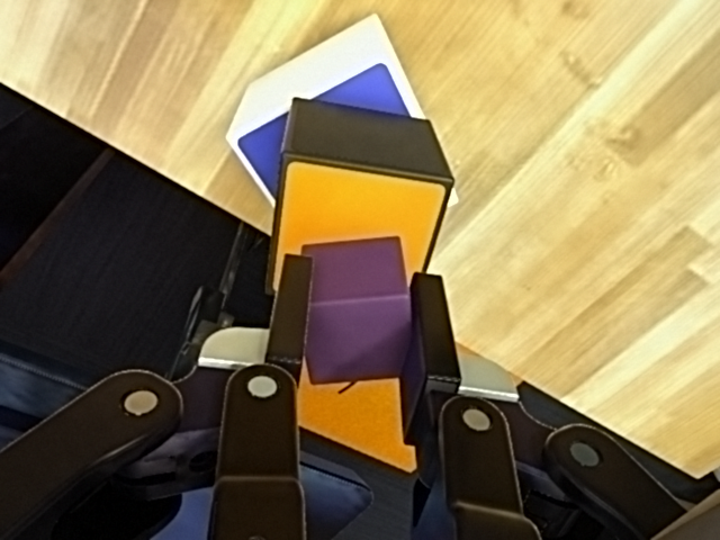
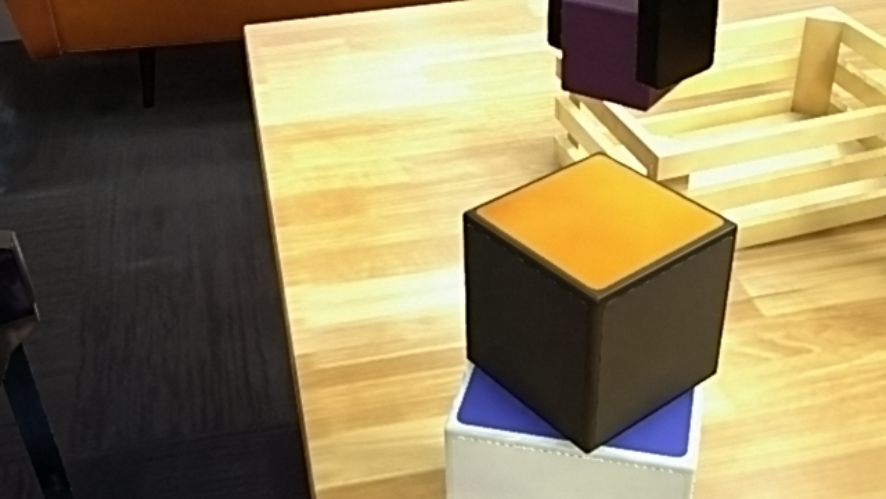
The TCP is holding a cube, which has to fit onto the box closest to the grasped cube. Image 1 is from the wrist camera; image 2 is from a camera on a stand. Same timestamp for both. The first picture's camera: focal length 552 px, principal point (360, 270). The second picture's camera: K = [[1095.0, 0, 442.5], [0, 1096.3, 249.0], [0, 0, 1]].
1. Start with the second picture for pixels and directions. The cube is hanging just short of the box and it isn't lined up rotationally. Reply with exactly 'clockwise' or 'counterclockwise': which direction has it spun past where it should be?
counterclockwise
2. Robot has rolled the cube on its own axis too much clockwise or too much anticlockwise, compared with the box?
anticlockwise
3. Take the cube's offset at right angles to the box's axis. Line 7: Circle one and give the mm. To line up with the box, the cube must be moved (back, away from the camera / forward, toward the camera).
Forward, toward the camera, 9.3 mm
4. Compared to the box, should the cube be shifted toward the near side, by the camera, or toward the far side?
Toward the near side, 9.3 mm.
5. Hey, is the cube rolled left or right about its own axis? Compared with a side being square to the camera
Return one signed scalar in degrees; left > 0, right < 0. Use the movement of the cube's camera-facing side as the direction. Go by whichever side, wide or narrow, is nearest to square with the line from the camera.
27
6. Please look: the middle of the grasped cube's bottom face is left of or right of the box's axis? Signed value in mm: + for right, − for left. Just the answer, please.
5.0
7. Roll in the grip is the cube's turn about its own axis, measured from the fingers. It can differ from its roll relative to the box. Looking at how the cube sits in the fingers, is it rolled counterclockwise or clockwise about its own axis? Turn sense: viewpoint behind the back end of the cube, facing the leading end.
Counterclockwise
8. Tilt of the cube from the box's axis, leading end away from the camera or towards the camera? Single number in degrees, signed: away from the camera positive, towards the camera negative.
0
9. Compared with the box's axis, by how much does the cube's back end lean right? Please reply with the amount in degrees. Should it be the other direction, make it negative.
-1
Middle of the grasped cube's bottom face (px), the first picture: (355, 278)
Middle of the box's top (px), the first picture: (354, 241)
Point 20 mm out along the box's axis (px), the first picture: (356, 277)
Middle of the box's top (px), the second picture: (598, 216)
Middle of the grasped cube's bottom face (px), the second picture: (625, 83)
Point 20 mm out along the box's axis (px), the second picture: (602, 152)
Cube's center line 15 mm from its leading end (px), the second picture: (628, 29)
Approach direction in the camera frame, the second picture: [0.03, 0.82, 0.57]
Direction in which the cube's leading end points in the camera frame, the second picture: [0.05, 0.83, 0.56]
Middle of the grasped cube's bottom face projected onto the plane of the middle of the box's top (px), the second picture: (617, 199)
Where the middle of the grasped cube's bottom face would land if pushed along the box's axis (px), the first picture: (352, 213)
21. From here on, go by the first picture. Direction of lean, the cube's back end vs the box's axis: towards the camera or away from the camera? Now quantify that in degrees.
0°
